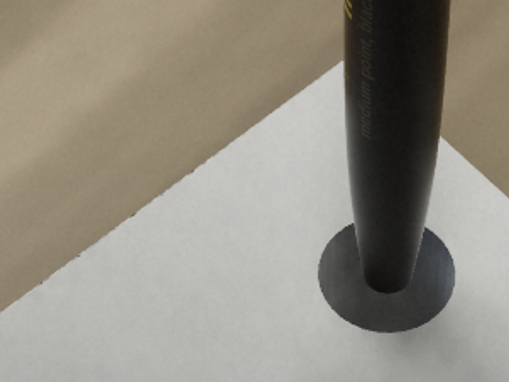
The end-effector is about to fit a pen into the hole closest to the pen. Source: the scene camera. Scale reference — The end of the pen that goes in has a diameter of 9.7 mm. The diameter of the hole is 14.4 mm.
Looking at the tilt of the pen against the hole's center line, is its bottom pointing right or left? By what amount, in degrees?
right, 1°

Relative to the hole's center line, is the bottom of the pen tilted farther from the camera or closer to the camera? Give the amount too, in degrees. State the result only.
closer, 1°

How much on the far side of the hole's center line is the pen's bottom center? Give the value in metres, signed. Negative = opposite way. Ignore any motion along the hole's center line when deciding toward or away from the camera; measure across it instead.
0.0000
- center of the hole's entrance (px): (386, 273)
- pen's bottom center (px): (387, 272)
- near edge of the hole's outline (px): (383, 332)
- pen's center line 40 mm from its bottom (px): (395, 49)
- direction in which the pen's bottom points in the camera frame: [-0.02, 0.54, 0.84]
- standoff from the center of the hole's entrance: 0.0003 m
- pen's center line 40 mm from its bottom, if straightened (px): (401, 54)
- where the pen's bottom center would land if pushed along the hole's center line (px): (387, 274)
